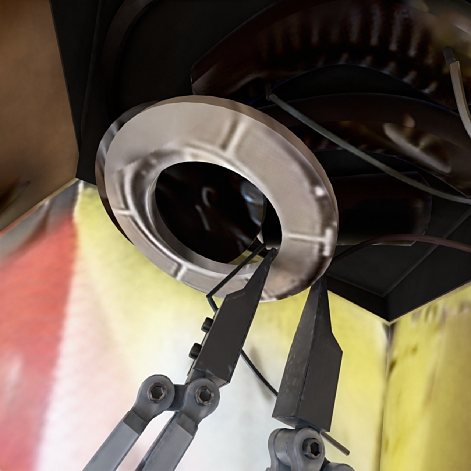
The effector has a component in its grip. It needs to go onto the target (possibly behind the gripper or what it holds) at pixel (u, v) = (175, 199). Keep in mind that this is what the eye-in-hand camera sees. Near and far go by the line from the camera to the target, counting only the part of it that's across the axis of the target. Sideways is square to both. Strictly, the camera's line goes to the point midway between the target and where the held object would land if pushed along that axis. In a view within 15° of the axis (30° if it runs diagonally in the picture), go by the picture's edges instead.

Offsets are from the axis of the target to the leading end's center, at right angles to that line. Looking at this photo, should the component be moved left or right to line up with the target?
It should be moved left.
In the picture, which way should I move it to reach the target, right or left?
left
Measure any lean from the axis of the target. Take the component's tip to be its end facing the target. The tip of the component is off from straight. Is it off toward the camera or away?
toward
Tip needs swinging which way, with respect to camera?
Away from the camera.
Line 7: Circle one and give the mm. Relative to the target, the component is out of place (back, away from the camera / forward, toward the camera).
Forward, toward the camera, 15.1 mm
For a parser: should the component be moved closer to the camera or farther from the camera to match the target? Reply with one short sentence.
It should be moved farther from the camera.
